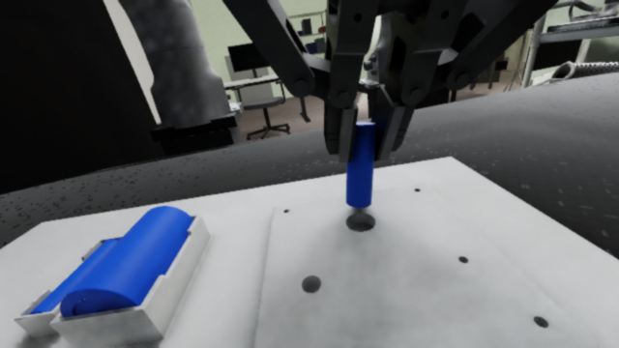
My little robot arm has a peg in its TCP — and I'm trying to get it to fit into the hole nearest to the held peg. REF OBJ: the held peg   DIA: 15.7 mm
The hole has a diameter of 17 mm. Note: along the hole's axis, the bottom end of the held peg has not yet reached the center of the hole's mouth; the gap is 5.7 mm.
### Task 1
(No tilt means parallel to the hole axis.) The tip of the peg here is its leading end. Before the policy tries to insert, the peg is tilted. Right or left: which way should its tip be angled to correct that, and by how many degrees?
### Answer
Right, 5.6 degrees

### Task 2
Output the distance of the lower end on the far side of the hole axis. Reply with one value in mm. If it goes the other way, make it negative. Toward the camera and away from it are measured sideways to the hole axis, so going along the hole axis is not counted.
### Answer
11.4

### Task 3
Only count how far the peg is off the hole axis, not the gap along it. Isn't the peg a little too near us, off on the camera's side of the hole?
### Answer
No

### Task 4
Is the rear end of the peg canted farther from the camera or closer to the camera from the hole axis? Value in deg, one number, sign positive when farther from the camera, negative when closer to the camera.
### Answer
9.8

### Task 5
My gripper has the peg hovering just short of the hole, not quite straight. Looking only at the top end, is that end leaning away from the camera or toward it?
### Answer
Away from the camera.

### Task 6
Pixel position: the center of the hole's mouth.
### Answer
[360, 221]

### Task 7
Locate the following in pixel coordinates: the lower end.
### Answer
[358, 202]

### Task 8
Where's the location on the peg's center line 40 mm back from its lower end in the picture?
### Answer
[361, 139]

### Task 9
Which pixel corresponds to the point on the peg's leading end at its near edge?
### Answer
[359, 208]

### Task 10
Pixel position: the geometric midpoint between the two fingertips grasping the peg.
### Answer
[360, 143]

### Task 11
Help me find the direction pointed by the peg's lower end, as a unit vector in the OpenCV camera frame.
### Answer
[0.03, 0.95, 0.30]

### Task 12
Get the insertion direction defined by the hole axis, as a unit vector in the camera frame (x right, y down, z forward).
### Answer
[0.15, 0.89, 0.44]

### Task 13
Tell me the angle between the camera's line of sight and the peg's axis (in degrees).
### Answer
65.8°

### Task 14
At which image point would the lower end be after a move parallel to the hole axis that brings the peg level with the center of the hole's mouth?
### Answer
[359, 210]
